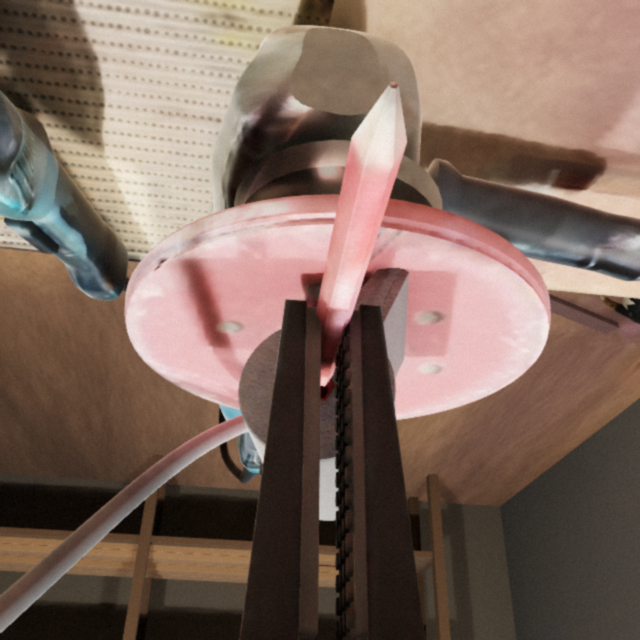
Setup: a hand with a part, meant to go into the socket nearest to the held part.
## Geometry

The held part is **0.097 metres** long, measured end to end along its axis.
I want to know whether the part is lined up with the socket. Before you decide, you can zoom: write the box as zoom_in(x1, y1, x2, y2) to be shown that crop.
zoom_in(230, 280, 380, 430)
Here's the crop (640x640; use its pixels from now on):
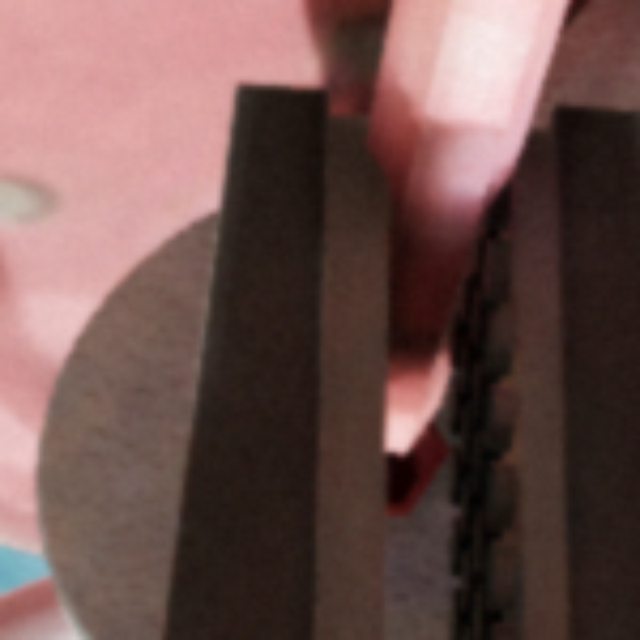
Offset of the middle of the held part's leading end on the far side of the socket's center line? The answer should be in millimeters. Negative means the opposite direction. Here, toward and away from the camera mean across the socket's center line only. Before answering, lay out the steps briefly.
Leading end at (376, 399), socket at (367, 450)
Gap along the axis ≈ 2.7 mm
Pushed straight in, it lands at (380, 419)
Its miss has a component of 27.4 px away from the camera
Scale that way ≈ 14.83 px/mm
Offset = 27.4 / 14.83 = 1.8 mm
Answer: 1.8
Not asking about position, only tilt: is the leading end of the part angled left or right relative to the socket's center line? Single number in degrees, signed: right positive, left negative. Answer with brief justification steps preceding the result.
Leading end at (376, 399)
30 mm back along its center line: (433, 182)
If it were straight, that would be at (327, 123)
The difference has a component of 92.5 px right
At about 19.88 px/mm, that's 92.5 / 19.88 = 4.7 mm
Its back end leans asin(4.7 / 30) = 9° that way, so its leading end points left
Answer: -9
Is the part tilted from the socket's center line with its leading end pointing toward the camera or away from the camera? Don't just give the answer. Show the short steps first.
Leading end at (376, 399)
30 mm back along its center line: (433, 182)
If it were straight, that would be at (327, 123)
The difference has a component of 69.8 px toward the camera
At about 16.69 px/mm, that's 69.8 / 16.69 = 4.2 mm
Its back end leans asin(4.2 / 30) = 8° that way, so its leading end points away from the camera
Answer: away
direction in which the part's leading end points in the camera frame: [-0.10, 0.43, 0.90]
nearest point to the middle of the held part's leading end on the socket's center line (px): (363, 429)
